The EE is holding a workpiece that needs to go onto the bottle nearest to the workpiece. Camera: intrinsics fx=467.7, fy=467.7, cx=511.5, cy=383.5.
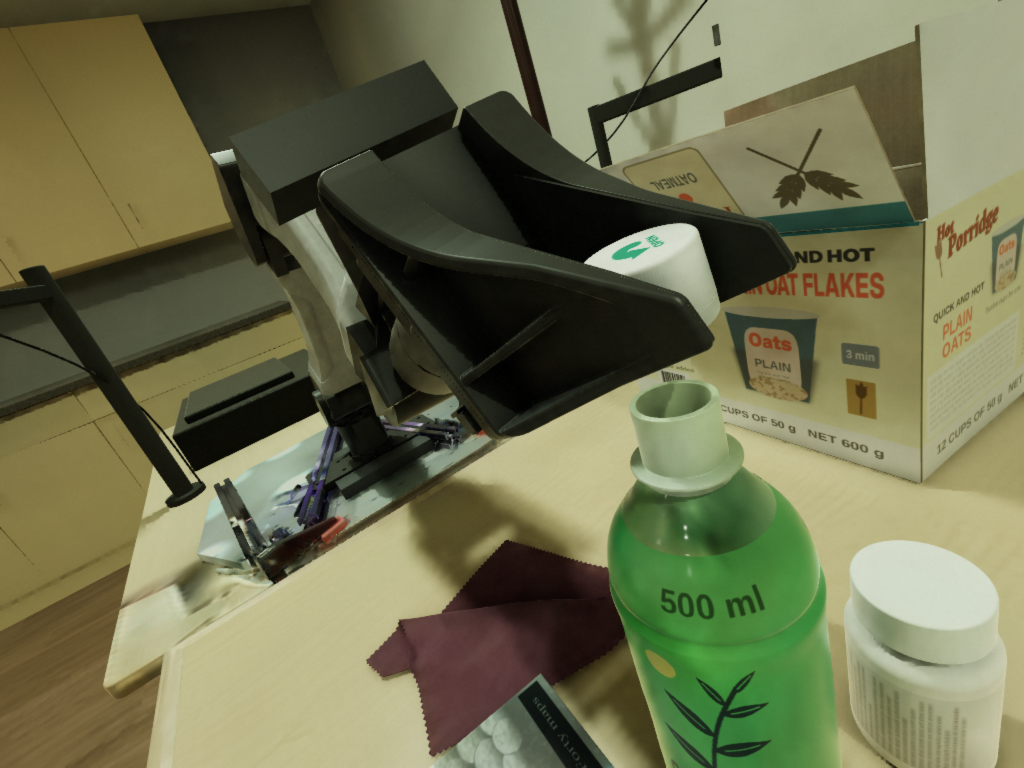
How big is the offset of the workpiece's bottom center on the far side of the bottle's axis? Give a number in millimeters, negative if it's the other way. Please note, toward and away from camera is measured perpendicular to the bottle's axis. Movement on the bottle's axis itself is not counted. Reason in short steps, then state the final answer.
Bottom at (657, 321), bottle at (672, 398)
Gap along the axis ≈ 25.4 mm
Pushed straight on, it lands at (675, 405)
Its miss has a component of 7.4 px nearer to the camera
Scale that way ≈ 1.63 px/mm
Offset = 7.4 / 1.63 = 4.5 mm
Answer: -4.5
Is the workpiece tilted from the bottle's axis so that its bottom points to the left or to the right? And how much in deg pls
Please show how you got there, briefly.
Bottom at (657, 321)
20 mm back along its center line: (634, 251)
If it were straight, that would be at (641, 246)
The difference has a component of 7.6 px to the left
At about 4.27 px/mm, that's 7.6 / 4.27 = 1.8 mm
Its top leans asin(1.8 / 20) = 5° that way, so its bottom points to the right
Answer: right, 5°
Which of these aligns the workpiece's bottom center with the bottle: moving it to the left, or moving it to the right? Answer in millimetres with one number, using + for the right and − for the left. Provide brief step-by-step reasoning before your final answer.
Bottom at (657, 321), bottle at (672, 398)
Gap along the axis ≈ 25.4 mm
Pushed straight on, it lands at (675, 405)
Its miss has a component of 1.3 px to the right
Scale that way ≈ 3.67 px/mm
Offset = 1.3 / 3.67 = 0.4 mm
Answer: -0.4
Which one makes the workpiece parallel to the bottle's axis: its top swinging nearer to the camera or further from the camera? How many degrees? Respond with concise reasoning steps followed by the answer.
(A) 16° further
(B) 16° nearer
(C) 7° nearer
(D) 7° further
Bottom at (657, 321)
20 mm back along its center line: (634, 251)
If it were straight, that would be at (641, 246)
The difference has a component of 1.8 px nearer to the camera
At about 0.69 px/mm, that's 1.8 / 0.69 = 2.6 mm
Its top leans asin(2.6 / 20) = 7° that way, so its bottom points further from the camera
Answer: D
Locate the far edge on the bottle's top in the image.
(668, 380)
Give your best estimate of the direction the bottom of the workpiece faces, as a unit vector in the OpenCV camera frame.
[0.41, 0.80, 0.43]
